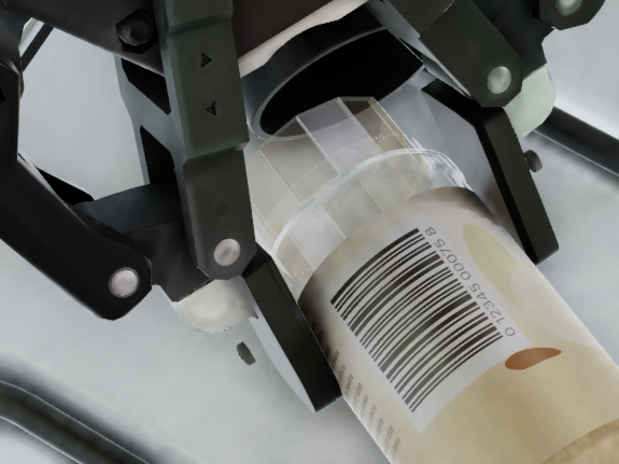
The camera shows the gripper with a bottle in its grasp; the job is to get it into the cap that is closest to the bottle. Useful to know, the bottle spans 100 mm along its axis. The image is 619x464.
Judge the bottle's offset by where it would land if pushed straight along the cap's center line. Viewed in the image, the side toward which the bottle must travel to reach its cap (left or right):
Right
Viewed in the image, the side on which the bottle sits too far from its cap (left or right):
Left
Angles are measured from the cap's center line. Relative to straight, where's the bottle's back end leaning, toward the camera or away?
It's leaning toward the camera.
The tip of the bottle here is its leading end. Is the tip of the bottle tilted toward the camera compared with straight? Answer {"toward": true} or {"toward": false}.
{"toward": false}
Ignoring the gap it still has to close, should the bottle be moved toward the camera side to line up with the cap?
Yes
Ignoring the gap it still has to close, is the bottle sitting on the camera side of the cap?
No
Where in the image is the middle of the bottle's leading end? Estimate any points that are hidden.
(309, 163)
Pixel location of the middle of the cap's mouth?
(348, 82)
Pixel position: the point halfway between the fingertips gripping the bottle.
(419, 319)
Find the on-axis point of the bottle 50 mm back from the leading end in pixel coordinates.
(450, 346)
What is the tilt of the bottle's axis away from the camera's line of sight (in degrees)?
61.3°
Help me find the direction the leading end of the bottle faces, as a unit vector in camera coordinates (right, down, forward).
[-0.54, -0.69, 0.48]
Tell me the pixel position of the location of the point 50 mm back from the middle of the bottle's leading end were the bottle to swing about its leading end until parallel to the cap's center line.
(424, 379)
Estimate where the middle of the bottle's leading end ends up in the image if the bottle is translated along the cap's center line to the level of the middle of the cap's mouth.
(286, 120)
